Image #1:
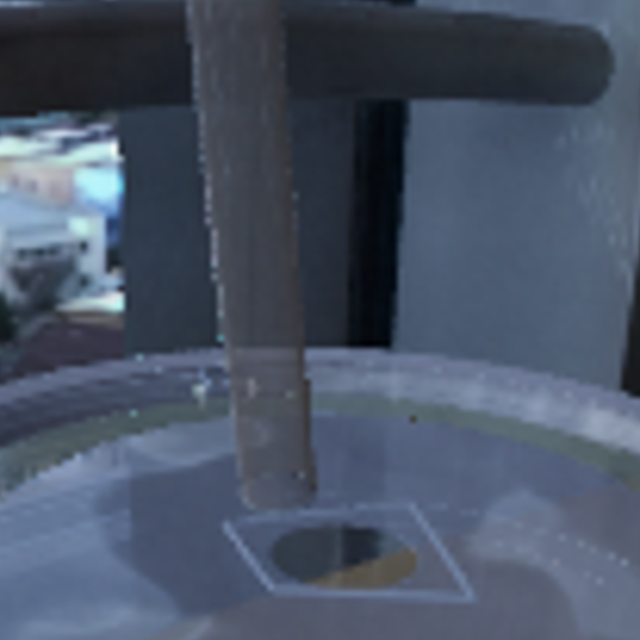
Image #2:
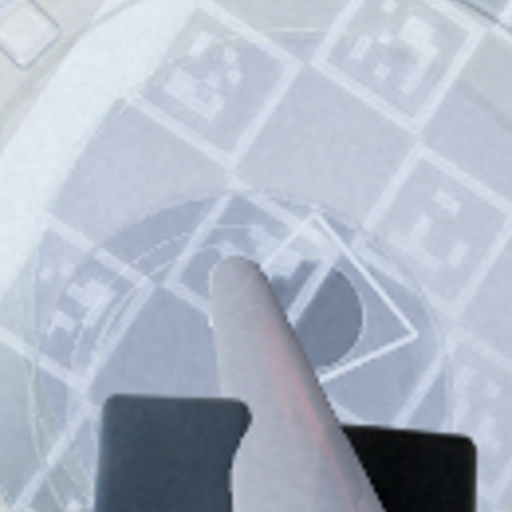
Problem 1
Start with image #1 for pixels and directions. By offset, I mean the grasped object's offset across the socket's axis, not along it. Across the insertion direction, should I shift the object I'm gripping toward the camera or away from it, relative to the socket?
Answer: I should shift it toward the camera.
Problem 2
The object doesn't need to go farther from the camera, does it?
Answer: No, it doesn't.
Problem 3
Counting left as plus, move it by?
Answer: -6.6 mm
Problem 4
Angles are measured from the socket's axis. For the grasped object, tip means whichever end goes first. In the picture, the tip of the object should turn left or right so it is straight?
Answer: left
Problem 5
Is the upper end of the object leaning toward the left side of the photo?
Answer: Yes
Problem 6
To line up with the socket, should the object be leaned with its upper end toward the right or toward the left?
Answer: Its upper end should be leaned toward the right.
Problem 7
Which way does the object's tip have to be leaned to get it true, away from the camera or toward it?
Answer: Toward
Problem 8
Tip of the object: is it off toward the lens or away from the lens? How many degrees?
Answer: Away from the lens, 8°
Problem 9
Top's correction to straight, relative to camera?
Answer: 8° away from the camera.
